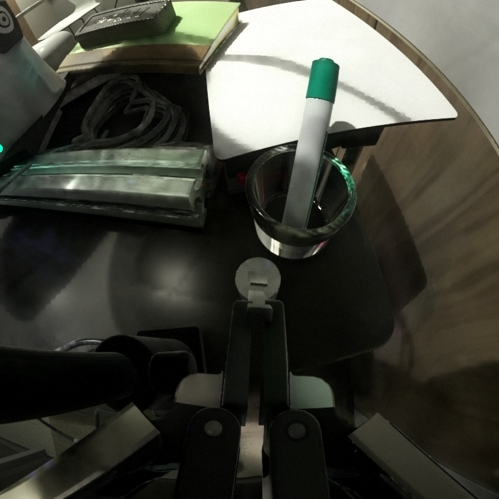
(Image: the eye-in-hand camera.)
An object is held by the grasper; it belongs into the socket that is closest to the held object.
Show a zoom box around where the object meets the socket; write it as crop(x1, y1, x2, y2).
crop(200, 250, 300, 350)
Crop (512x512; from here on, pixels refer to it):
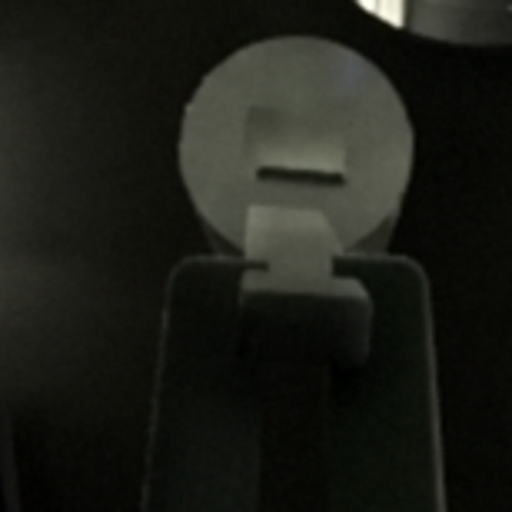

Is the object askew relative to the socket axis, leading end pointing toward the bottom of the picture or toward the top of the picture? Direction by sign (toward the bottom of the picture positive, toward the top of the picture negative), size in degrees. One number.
-16

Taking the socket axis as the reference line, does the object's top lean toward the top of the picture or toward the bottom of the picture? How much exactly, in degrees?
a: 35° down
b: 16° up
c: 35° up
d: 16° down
d
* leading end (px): x=284, y=227
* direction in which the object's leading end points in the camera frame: [0.00, 0.08, 1.00]
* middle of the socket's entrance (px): x=295, y=146
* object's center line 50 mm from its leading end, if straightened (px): x=266, y=84

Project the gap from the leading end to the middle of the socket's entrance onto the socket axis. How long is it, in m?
Unclear from nearly end-on: about 0.0000 to 0.0120 m. A side view would help.

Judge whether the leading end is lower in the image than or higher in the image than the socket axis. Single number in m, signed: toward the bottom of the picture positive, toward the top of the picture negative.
+0.0094

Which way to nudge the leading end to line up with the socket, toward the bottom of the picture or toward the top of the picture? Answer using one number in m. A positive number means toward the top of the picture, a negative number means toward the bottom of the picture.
+0.0094

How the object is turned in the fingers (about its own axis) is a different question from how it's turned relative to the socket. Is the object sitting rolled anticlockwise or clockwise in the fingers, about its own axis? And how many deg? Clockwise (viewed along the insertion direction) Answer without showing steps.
clockwise, 2°
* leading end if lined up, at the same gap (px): x=295, y=137
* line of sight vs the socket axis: 14°
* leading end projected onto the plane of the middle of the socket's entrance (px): x=285, y=234
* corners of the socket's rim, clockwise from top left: x=246, y=105, x=351, y=114, x=345, y=187, x=238, y=177

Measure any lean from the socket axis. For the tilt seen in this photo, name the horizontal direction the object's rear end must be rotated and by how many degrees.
Left, 2°
